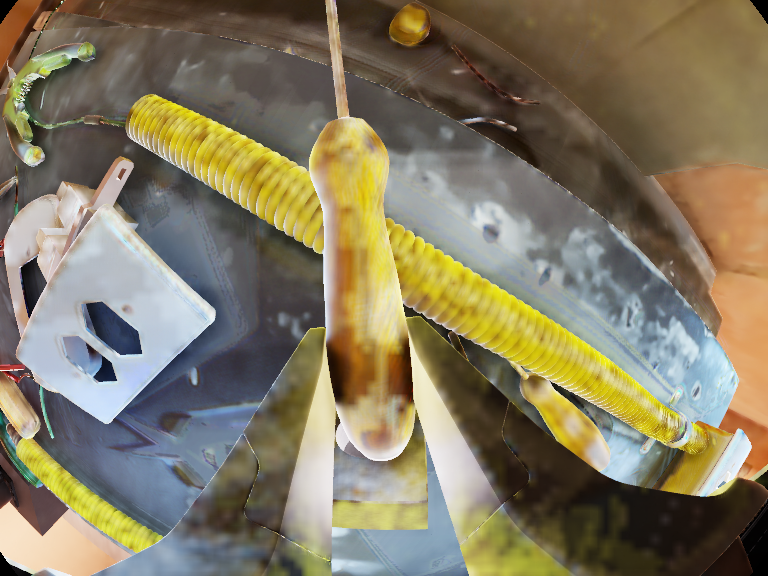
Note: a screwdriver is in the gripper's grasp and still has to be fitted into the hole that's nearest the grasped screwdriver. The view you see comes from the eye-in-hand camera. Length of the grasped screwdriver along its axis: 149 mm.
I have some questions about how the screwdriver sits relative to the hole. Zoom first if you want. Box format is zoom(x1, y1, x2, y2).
zoom(240, 180, 580, 520)
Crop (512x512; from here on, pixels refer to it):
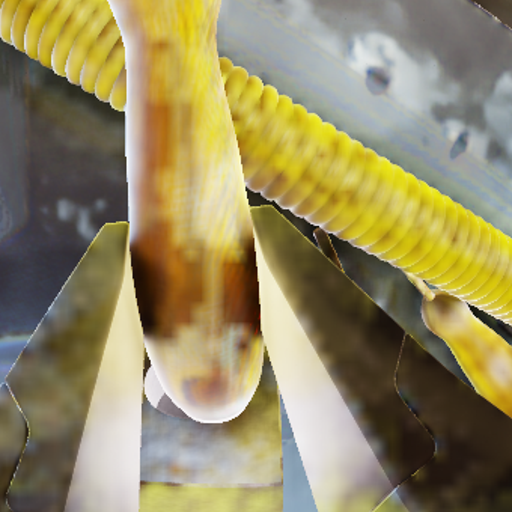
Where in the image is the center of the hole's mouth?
(196, 378)
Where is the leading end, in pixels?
(217, 403)
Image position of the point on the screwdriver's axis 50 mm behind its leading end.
(181, 175)
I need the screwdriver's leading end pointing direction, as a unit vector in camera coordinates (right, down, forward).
[0.11, 0.92, 0.37]
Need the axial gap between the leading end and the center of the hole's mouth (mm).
2 mm
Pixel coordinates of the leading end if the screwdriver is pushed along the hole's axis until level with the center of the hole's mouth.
(218, 408)
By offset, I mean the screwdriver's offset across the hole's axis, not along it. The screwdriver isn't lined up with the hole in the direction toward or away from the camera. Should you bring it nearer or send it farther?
Farther
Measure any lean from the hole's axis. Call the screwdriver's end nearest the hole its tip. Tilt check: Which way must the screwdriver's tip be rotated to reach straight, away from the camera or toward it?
The tip must be rotated 5° away from the camera.
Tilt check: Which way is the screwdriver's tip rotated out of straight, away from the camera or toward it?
The tip is rotated 5° toward the camera.
